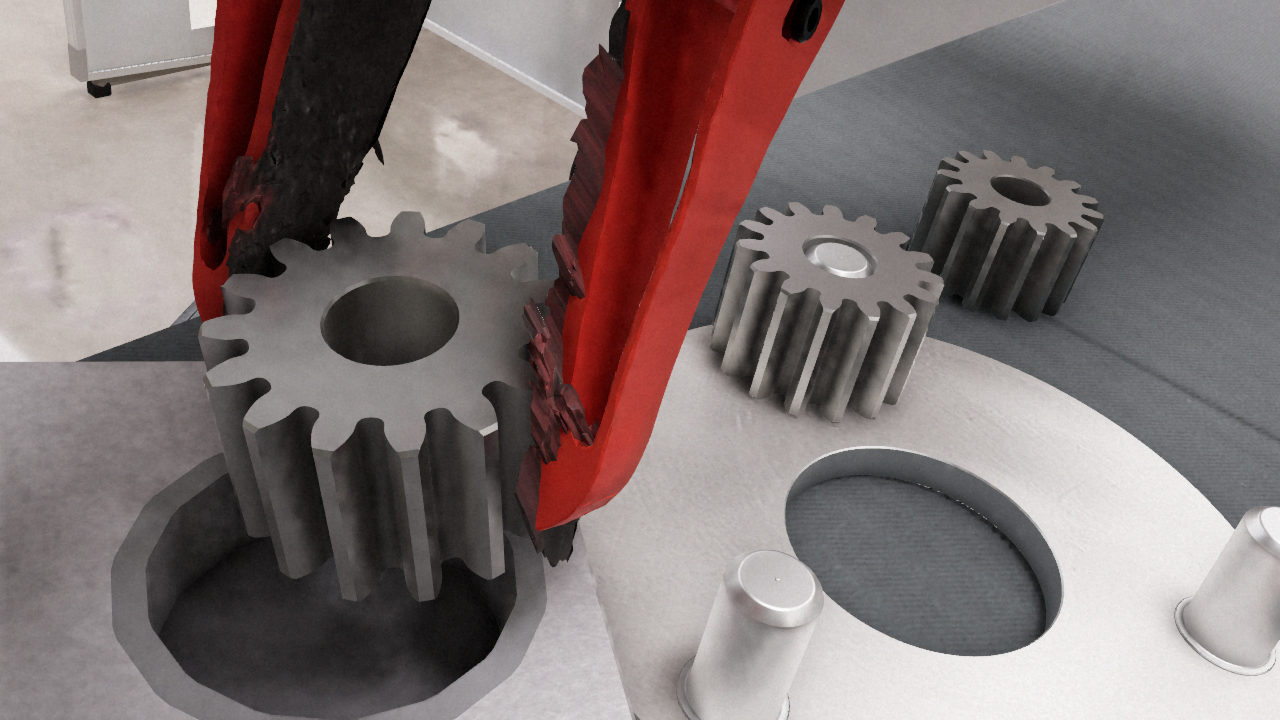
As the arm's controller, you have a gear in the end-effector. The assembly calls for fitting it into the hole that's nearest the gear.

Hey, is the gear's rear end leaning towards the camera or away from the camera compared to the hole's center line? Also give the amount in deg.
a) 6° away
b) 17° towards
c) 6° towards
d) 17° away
c
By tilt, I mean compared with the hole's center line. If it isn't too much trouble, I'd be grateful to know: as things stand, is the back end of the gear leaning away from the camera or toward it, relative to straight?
Toward
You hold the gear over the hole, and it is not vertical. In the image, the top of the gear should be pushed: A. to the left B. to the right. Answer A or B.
B
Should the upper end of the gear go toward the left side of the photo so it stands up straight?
No
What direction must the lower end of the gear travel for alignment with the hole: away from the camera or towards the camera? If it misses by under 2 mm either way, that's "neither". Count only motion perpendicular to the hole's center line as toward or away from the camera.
Towards
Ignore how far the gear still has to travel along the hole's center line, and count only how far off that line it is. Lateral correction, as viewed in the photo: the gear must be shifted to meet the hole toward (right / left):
Left
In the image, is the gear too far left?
No
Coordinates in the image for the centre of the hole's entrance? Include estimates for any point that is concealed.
(338, 568)
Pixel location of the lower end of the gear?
(409, 468)
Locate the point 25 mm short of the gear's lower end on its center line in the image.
(390, 323)
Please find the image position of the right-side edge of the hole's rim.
(517, 575)
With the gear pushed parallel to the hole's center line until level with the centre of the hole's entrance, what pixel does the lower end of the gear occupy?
(405, 509)
